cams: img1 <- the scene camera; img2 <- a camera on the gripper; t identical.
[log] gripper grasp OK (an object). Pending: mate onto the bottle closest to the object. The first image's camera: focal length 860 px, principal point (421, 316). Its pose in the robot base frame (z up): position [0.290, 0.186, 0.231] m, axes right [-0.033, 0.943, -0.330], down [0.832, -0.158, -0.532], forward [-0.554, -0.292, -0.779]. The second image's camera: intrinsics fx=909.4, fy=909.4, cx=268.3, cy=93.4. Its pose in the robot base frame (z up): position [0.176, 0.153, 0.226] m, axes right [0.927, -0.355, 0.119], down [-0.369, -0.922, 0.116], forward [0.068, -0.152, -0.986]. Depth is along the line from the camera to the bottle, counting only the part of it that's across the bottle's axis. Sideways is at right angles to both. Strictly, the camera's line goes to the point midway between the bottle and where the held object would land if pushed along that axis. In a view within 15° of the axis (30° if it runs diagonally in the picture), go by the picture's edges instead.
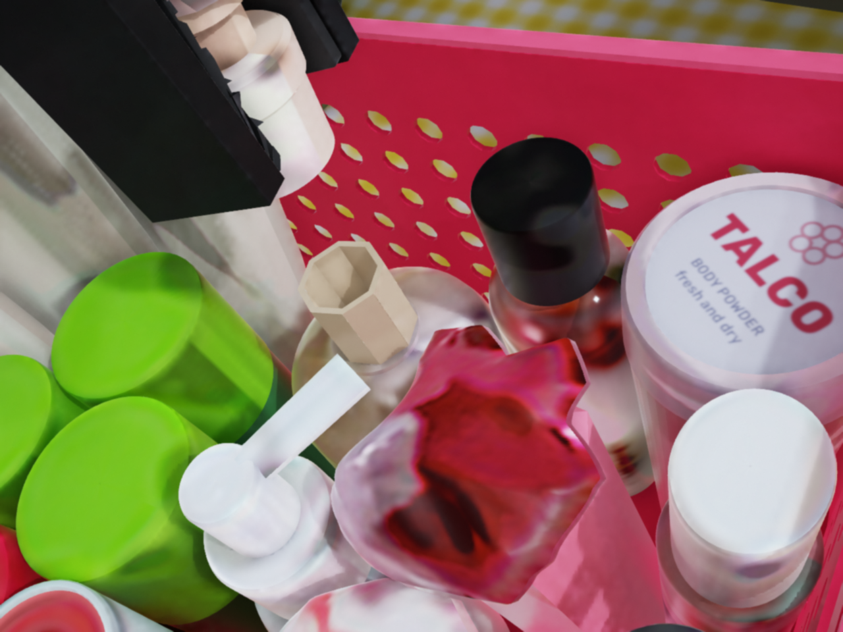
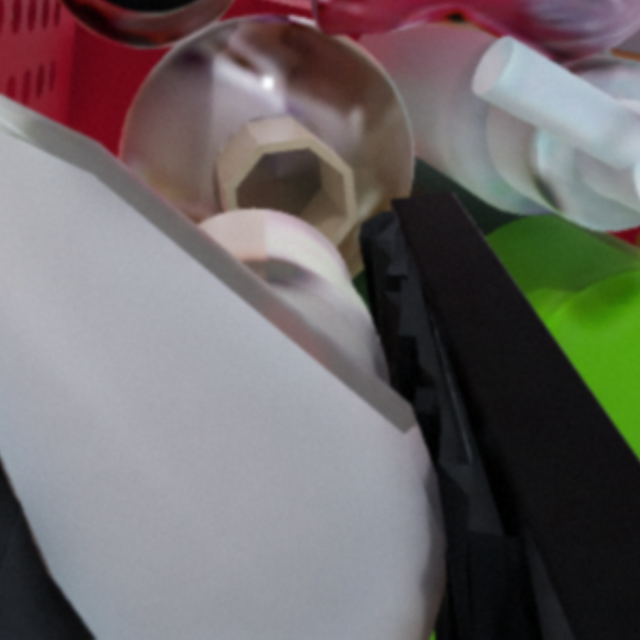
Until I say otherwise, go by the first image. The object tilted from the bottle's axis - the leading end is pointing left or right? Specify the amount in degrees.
3° left
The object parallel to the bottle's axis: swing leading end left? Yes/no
no
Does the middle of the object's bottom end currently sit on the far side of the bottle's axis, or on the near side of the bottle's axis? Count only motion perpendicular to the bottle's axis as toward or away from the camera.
far side
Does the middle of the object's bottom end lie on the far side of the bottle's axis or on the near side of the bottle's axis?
far side
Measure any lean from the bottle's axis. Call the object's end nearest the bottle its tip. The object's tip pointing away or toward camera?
toward
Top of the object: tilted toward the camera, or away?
Away
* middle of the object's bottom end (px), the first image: (278, 158)
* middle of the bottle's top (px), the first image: (341, 276)
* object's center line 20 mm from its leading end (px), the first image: (230, 76)
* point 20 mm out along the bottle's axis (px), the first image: (299, 218)
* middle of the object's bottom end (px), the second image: (253, 308)
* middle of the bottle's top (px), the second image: (291, 203)
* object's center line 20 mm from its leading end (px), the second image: (256, 387)
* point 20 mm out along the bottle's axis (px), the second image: (315, 241)
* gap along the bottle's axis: 27.2 mm
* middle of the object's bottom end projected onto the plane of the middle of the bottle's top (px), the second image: (233, 242)
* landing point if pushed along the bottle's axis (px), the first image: (335, 242)
